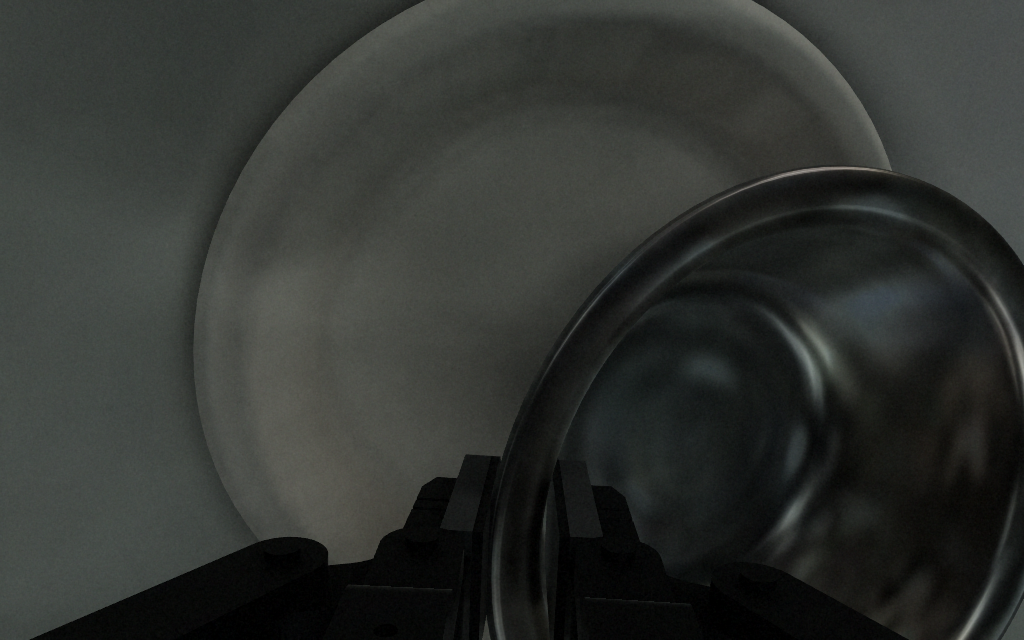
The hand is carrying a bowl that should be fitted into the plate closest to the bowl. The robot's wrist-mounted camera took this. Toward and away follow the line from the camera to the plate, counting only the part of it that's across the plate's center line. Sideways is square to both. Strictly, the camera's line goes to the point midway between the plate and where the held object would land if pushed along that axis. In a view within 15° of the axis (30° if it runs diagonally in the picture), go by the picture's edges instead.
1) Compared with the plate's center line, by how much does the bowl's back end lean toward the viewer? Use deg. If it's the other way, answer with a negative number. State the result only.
3

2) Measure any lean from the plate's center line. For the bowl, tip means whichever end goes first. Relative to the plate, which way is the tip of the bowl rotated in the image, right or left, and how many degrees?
Left, 10 degrees

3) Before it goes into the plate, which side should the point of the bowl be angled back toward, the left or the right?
It should be angled back toward the right.

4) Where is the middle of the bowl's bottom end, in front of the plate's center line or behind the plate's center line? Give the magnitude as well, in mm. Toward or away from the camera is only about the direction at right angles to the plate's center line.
31.1 mm behind

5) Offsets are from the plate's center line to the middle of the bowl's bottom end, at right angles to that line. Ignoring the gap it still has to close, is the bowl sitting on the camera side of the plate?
No

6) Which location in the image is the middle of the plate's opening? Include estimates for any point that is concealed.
(587, 359)

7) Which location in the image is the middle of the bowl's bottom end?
(685, 438)

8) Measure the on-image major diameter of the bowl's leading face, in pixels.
309

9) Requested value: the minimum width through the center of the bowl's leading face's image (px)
252

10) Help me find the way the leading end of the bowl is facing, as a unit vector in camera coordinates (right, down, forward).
[-0.34, -0.19, 0.92]

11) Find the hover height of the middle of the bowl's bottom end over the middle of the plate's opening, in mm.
8.7

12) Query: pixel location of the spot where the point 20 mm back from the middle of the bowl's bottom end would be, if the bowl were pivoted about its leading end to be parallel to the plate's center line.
(724, 480)

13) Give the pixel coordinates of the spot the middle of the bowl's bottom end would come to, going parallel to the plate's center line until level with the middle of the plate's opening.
(671, 422)
